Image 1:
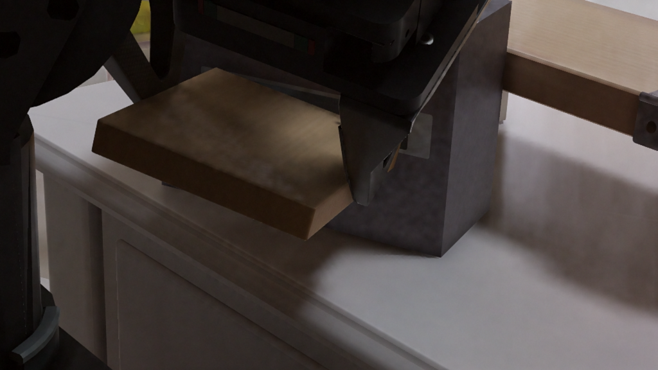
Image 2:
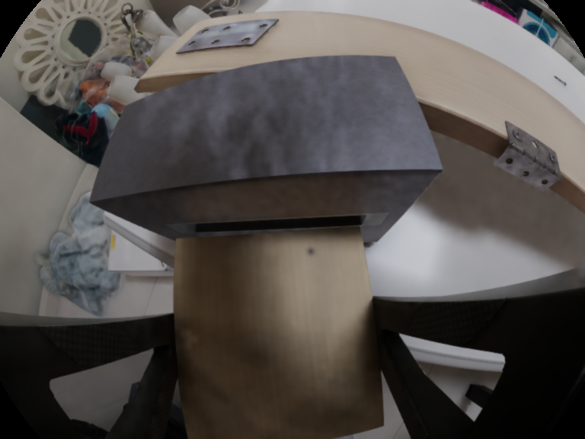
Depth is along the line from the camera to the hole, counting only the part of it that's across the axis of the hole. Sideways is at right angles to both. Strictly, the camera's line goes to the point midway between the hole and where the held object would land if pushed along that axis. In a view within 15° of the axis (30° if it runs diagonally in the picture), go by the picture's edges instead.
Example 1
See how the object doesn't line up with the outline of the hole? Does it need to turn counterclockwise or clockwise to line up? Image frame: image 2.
counterclockwise
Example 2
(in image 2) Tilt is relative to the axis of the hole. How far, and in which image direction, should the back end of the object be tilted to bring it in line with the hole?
4° to the left
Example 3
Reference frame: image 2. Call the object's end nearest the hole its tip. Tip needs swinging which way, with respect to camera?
Toward the camera.
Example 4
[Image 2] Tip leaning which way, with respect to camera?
Away from the camera.
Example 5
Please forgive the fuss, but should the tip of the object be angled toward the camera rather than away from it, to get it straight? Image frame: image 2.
Yes
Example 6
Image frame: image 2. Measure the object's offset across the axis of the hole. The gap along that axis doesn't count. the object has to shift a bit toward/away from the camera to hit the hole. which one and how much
toward, 1 mm
